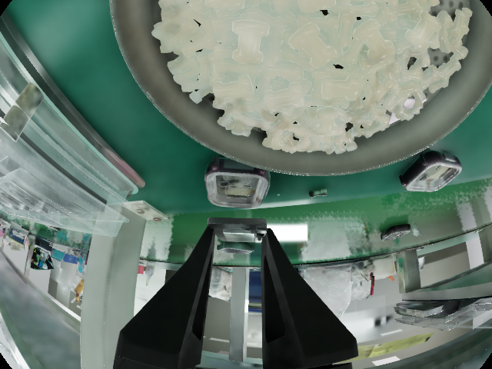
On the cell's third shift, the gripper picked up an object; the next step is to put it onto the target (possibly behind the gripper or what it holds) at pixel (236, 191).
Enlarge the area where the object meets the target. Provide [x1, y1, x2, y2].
[210, 140, 330, 260]
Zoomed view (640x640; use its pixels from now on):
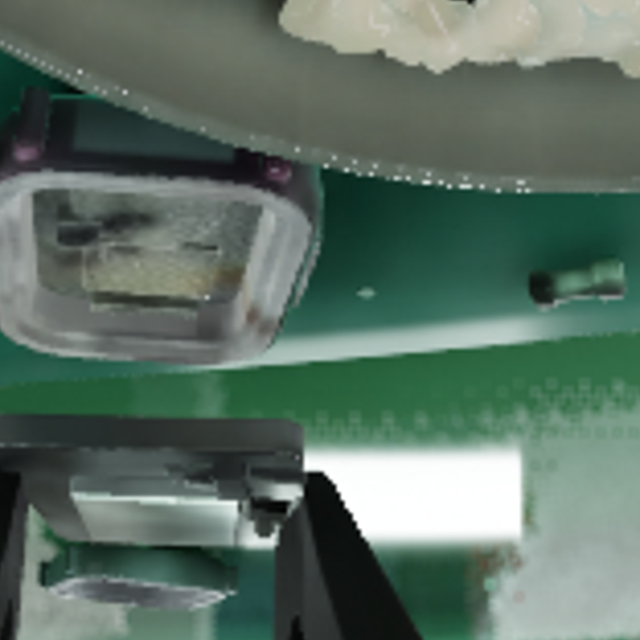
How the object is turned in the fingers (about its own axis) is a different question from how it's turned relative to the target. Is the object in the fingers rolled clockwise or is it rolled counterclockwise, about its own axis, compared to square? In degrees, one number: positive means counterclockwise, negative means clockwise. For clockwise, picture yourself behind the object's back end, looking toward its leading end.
10
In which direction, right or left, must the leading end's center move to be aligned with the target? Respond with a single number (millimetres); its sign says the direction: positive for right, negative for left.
-3.6
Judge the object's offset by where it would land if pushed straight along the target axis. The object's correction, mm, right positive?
-3.6 mm
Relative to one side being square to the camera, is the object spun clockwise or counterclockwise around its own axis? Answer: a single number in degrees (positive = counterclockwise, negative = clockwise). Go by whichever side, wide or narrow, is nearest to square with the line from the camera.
7
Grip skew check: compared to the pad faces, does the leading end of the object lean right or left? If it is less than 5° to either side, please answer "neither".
neither
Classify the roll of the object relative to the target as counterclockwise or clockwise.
counterclockwise
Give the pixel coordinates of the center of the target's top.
(140, 274)
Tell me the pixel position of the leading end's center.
(163, 475)
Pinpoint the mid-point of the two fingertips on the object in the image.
(157, 491)
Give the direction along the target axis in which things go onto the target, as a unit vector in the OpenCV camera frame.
[0.03, -0.87, 0.49]
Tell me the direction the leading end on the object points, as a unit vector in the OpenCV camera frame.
[0.05, -0.88, 0.48]
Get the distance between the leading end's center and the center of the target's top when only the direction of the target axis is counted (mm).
22.4 mm
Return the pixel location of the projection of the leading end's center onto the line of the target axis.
(129, 467)
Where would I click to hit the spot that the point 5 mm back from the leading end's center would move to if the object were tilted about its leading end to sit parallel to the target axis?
(161, 521)
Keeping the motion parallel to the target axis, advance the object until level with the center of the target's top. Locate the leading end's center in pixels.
(172, 284)
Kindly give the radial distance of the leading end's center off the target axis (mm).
4.2 mm
